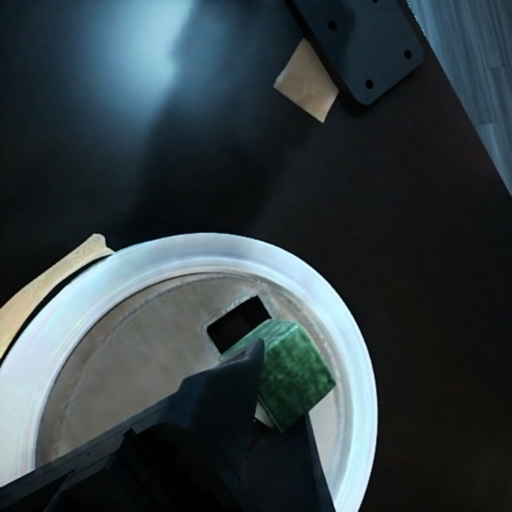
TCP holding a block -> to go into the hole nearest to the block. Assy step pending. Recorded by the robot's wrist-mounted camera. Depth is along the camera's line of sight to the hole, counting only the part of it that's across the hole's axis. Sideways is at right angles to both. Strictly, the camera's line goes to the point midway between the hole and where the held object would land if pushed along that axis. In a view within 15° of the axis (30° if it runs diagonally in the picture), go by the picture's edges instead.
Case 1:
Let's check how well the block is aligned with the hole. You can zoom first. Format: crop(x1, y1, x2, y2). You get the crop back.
crop(140, 260, 360, 480)
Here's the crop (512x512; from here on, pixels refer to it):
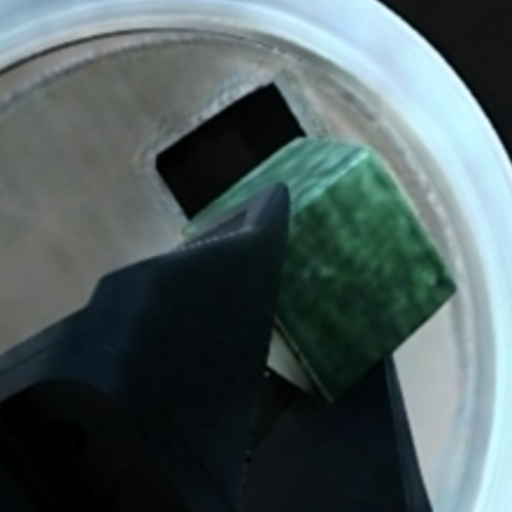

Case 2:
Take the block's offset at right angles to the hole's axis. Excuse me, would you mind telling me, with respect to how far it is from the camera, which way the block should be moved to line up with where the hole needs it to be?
Farther from the camera

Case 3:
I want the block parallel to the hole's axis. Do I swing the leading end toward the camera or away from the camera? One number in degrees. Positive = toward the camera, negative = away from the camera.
1

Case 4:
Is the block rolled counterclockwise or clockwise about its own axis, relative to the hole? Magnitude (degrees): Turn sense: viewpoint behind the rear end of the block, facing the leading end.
Counterclockwise, 1 degree

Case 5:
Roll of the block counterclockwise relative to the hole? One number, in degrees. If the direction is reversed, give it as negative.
1

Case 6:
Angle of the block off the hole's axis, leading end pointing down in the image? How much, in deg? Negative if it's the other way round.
1

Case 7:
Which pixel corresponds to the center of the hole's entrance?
(262, 184)

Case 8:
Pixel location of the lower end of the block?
(280, 246)

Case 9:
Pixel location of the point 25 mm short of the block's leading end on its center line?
(340, 269)

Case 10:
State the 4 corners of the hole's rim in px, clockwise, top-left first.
(149, 159), (282, 65), (366, 207), (241, 308)

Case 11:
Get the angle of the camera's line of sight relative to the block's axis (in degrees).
25 degrees

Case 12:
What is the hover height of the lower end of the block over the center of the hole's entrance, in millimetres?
22 mm

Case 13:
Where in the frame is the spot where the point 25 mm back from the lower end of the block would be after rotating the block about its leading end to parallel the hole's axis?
(342, 272)

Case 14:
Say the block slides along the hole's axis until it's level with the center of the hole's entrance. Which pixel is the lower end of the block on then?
(237, 227)
